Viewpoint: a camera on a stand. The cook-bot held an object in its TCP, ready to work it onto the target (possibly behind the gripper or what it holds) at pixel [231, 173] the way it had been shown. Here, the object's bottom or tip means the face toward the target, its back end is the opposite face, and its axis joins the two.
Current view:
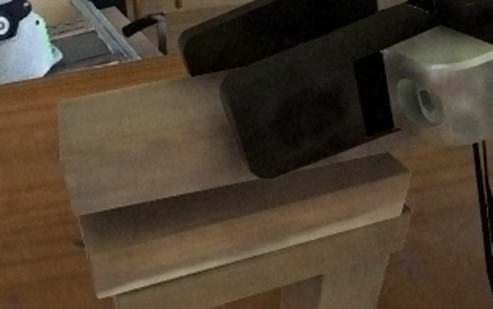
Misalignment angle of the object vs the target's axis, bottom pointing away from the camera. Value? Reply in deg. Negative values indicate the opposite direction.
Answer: -5

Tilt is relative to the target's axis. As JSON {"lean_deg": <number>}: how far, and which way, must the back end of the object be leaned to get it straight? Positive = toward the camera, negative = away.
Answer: {"lean_deg": 5}

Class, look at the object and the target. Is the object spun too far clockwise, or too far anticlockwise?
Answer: clockwise

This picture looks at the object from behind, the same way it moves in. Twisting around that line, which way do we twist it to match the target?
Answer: Counterclockwise.
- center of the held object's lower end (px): [231, 147]
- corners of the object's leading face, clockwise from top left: [68, 150], [357, 92], [431, 144], [73, 218]
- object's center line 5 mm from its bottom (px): [230, 129]
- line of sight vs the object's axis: 55°
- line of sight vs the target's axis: 47°
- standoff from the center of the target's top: 8.5 mm
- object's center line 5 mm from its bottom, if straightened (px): [232, 130]
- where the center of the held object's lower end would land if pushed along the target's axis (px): [231, 175]
